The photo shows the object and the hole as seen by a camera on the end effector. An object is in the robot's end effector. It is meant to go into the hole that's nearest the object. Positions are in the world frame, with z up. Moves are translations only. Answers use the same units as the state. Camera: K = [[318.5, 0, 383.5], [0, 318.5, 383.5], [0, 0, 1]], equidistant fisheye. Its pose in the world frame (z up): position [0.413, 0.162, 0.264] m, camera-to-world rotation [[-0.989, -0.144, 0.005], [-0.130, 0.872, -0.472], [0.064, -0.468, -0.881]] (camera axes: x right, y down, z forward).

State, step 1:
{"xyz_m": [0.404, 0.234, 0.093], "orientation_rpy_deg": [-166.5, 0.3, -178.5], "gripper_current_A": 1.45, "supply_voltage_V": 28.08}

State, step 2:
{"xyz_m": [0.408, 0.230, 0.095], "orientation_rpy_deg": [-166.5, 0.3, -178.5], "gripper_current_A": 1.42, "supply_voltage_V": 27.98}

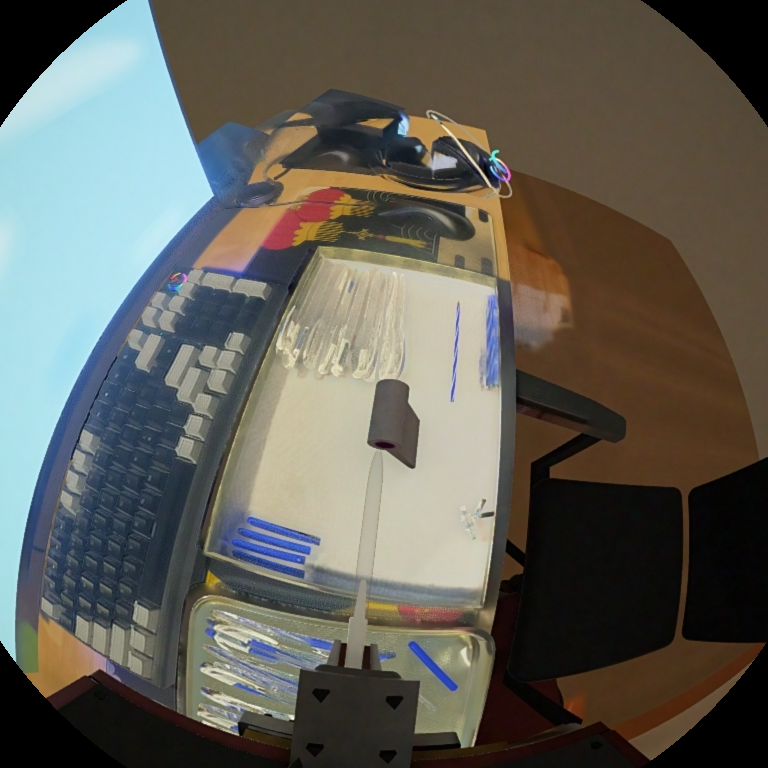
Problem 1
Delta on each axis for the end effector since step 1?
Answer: [0.004, -0.004, 0.002]
